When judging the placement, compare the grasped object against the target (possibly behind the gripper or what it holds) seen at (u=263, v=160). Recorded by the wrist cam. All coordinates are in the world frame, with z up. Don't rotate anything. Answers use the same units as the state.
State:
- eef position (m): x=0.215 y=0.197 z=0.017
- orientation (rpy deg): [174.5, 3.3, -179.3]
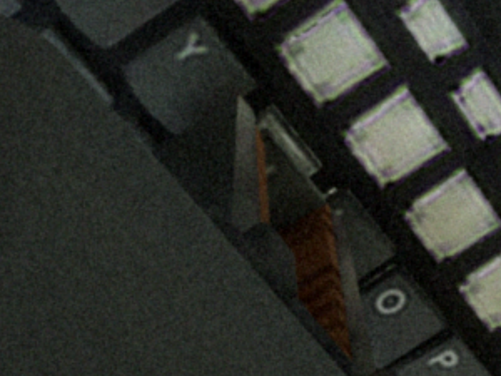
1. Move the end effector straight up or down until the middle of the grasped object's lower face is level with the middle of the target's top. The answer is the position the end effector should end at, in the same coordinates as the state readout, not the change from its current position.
x=0.215 y=0.197 z=0.003
